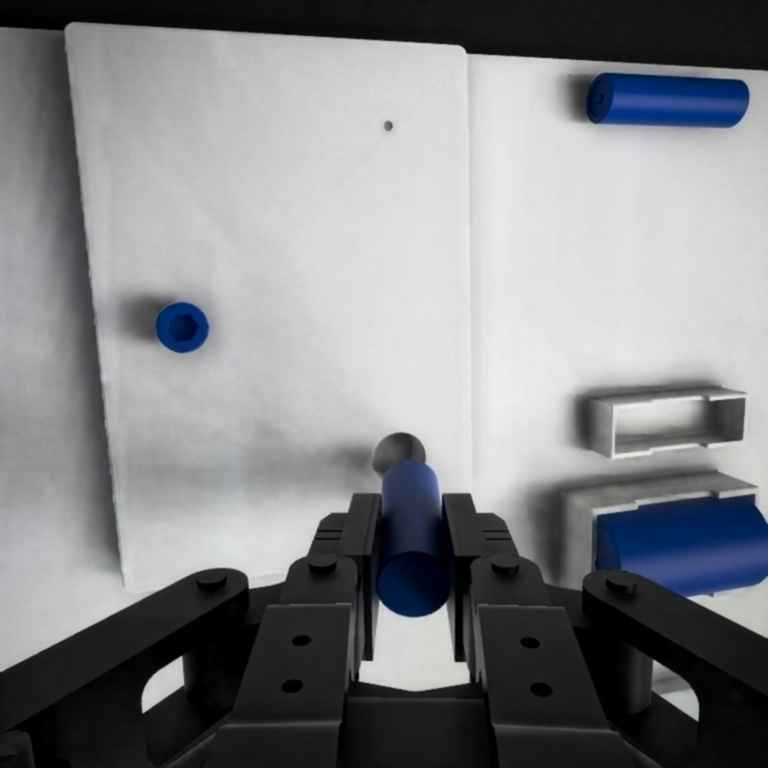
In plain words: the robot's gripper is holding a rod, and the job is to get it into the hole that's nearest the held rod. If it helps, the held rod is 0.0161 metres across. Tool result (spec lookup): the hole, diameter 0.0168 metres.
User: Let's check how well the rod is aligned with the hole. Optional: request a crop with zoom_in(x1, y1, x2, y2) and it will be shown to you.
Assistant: zoom_in(320, 380, 580, 640)
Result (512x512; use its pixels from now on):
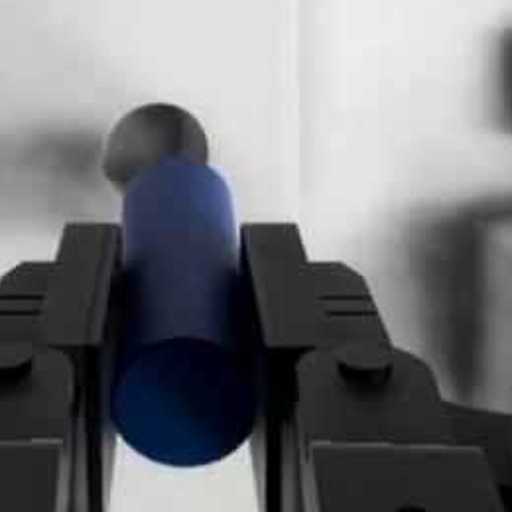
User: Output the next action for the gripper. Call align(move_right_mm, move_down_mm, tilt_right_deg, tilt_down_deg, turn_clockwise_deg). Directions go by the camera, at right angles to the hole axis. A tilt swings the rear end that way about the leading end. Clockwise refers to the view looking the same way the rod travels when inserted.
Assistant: align(0.0, -4.3, 15, -7, 0)
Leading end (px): [177, 207]
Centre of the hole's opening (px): [155, 156]
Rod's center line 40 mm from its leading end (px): [182, 358]
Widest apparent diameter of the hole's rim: 109 px
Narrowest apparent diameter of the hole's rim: 101 px
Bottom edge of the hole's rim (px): [155, 209]
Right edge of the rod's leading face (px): [233, 209]
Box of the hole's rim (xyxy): [102, 104, 207, 209]
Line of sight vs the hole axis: 22°
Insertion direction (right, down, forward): [-0.24, -0.15, 0.96]
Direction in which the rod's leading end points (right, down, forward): [0.03, -0.28, 0.96]
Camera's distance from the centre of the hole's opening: 19.1 cm
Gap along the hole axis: 12.1 mm
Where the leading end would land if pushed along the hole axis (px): [155, 183]
